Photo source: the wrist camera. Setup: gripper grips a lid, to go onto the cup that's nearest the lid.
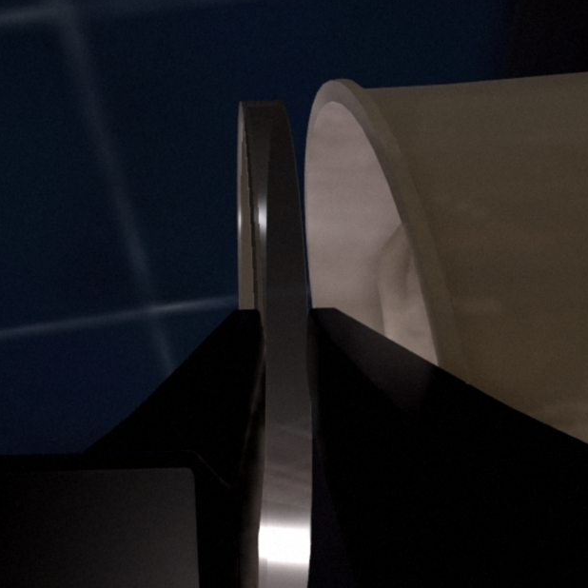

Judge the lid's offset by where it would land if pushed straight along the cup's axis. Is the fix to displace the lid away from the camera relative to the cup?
No
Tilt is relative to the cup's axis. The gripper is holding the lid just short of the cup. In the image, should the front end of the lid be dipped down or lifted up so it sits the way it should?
up
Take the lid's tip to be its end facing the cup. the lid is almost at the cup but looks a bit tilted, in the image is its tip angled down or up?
its tip is angled down.
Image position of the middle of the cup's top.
(361,384)
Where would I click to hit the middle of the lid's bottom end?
(281,352)
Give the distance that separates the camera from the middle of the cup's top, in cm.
14.2 cm
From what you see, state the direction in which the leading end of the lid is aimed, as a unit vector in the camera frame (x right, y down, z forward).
[1.00, -0.03, 0.00]
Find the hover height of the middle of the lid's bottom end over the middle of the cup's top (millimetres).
11.5 mm
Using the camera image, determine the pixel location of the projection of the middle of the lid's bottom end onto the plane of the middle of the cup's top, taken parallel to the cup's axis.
(329,344)
